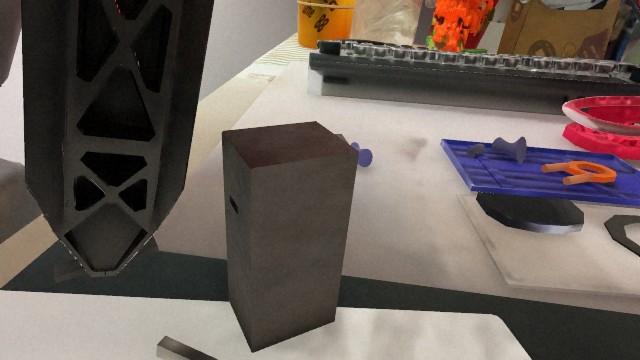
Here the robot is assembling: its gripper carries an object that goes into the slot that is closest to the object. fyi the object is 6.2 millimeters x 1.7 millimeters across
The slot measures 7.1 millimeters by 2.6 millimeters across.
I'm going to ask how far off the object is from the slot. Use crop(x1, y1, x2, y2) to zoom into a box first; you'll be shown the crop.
crop(0, 30, 330, 360)
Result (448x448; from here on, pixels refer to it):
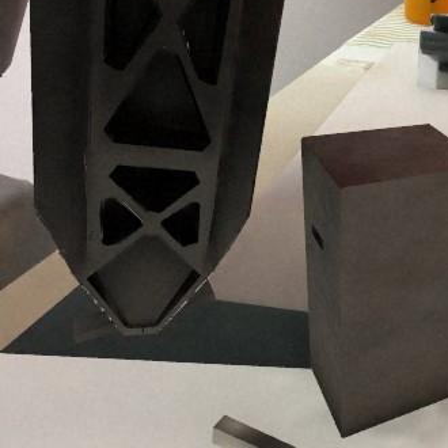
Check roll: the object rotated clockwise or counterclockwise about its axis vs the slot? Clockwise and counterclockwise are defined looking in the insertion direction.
counterclockwise
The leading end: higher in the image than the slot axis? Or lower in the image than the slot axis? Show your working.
Leading end at [212, 289], slot at [317, 236]
Gap along the axis ≈ 20.5 mm
Pushed straight in, it lands at [314, 266]
Its miss has a component of 28.8 px down in the image
Scale that way ≈ 4.77 px/mm
Offset = 28.8 / 4.77 = 6.0 mm
So: lower
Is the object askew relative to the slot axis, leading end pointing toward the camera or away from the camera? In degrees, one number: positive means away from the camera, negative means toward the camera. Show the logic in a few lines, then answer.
Leading end at [212, 289]
20 mm back along its center line: [96, 325]
If it were straight, that would be at [93, 316]
The difference has a component of 0.6 px away from the camera
At about 0.92 px/mm, that's 0.6 / 0.92 = 0.7 mm
Its tail end leans asin(0.7 / 20) = 2° that way, so its leading end points toward the camera
So: -2
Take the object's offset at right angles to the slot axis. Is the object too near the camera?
No
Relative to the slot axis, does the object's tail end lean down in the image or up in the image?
down
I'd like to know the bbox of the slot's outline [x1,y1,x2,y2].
[311, 222, 322, 250]
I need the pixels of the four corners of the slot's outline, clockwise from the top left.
[311, 222], [322, 239], [322, 250], [312, 233]
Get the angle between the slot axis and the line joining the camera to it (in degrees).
76
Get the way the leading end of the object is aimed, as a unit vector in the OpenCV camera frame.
[0.87, -0.26, 0.43]
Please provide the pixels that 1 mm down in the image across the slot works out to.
4.9
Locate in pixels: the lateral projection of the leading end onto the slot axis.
[208, 257]
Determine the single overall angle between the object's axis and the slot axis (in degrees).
6
